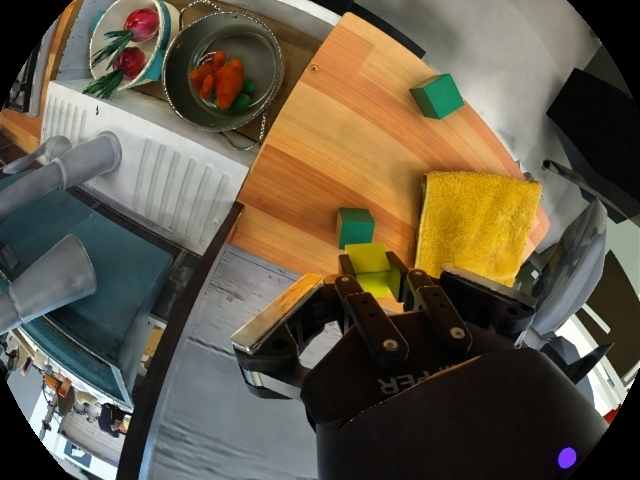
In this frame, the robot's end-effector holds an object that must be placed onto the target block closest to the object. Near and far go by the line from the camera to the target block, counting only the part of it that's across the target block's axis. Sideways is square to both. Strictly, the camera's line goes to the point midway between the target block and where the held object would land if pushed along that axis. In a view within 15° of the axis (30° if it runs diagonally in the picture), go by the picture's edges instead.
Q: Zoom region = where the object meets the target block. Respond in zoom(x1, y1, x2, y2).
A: zoom(310, 190, 410, 290)
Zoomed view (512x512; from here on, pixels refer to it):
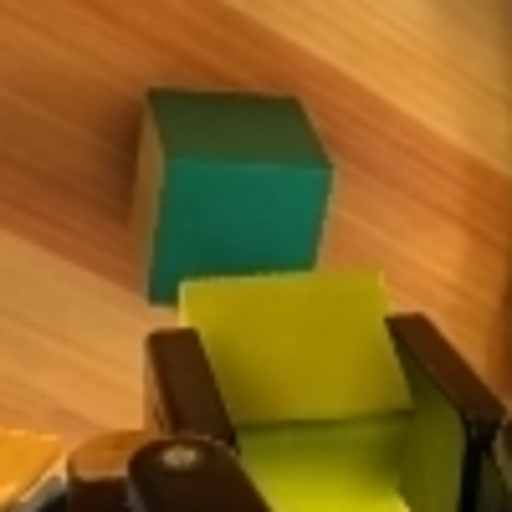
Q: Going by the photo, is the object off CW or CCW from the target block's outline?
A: It's off 8° CCW.
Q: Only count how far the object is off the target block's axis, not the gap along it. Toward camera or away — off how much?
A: 1.9 mm away from the camera.
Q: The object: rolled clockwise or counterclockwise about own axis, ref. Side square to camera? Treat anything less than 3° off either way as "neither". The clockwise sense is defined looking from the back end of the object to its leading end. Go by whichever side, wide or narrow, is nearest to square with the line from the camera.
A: Clockwise
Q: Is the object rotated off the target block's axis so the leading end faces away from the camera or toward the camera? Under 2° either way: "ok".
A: Toward
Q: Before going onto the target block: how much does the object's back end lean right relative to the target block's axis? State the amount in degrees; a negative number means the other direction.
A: -3
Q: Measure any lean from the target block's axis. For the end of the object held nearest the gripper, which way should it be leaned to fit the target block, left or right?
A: right
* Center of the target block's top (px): [240, 239]
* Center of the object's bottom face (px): [275, 345]
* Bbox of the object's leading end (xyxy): [179, 265, 378, 418]
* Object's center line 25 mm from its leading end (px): [303, 469]
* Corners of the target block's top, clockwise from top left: [165, 158], [338, 167], [307, 312], [145, 307]
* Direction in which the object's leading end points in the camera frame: [-0.03, -0.63, 0.78]
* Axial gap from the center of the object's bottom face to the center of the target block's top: 28.3 mm
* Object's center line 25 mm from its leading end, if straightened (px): [309, 453]
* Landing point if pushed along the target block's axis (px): [242, 247]
